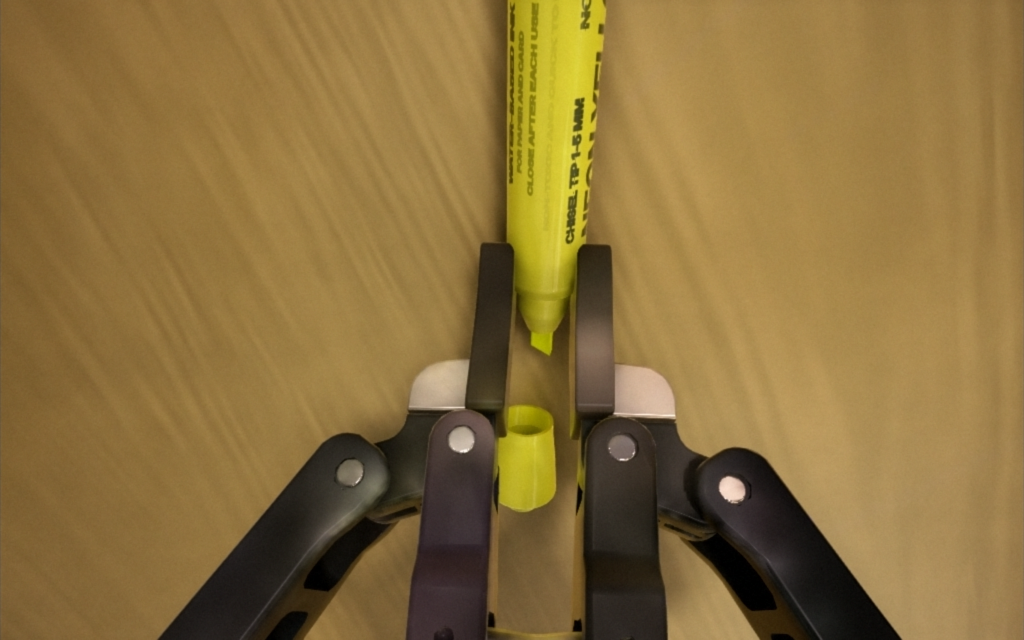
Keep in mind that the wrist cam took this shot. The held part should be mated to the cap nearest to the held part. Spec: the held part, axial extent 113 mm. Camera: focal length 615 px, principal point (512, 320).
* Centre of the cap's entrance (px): (525, 420)
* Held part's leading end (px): (544, 351)
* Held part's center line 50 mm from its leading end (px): (554, 152)
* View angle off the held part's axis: 51°
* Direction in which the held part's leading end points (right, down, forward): [-0.01, 0.81, 0.58]
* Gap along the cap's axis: 22.5 mm
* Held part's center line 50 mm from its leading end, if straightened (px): (557, 140)
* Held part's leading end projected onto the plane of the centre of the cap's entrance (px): (540, 427)
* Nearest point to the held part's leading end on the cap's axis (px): (528, 344)
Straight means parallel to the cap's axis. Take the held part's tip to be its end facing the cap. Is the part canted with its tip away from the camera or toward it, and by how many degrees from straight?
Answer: Tip away from the camera, 10°
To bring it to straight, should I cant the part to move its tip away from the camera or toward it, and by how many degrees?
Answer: Tip toward the camera, 10°
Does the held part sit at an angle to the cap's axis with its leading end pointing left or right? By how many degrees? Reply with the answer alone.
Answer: Right, 1°
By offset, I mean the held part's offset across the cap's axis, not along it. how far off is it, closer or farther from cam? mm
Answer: closer, 3.1 mm
